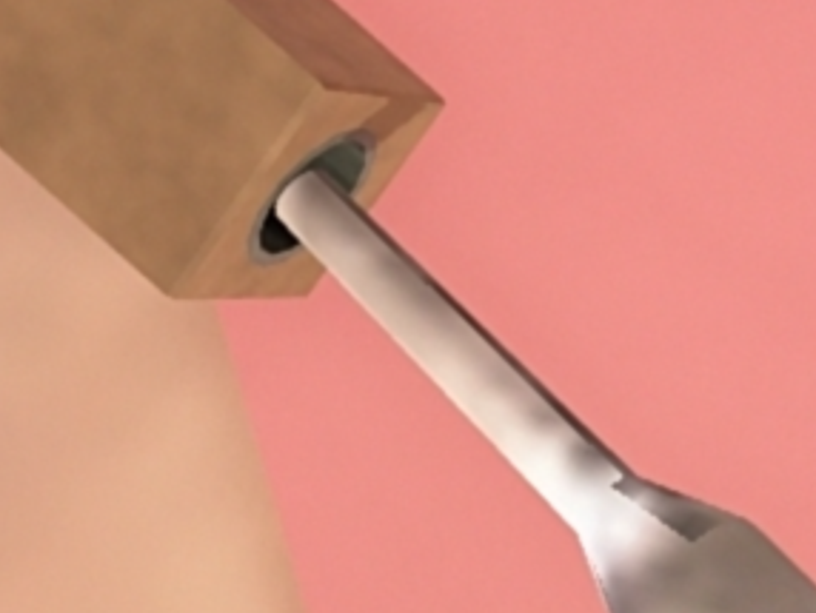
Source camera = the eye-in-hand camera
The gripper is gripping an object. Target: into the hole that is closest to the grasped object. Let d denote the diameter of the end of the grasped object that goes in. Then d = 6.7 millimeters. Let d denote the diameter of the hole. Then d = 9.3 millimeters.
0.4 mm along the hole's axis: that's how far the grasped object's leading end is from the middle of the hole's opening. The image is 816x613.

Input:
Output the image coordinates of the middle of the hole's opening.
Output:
(312,197)

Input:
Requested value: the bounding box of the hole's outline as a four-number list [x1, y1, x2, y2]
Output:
[258, 139, 365, 255]

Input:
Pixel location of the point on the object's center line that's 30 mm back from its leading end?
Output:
(631,527)

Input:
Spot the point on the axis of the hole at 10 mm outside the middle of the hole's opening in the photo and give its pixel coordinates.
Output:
(432,303)

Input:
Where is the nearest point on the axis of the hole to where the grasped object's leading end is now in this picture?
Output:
(317,201)

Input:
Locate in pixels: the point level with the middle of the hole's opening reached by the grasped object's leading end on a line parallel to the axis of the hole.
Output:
(297,190)

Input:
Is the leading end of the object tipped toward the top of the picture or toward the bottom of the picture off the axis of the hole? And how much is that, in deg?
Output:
up, 4 degrees

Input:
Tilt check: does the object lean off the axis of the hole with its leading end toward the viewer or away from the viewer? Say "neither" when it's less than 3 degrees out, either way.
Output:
away

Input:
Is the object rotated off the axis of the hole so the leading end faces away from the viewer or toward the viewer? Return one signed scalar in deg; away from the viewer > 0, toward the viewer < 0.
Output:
7

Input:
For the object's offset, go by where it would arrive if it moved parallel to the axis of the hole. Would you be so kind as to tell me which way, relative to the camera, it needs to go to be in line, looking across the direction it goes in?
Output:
Away from the camera

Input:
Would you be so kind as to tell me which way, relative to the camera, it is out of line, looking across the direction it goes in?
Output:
Toward the camera
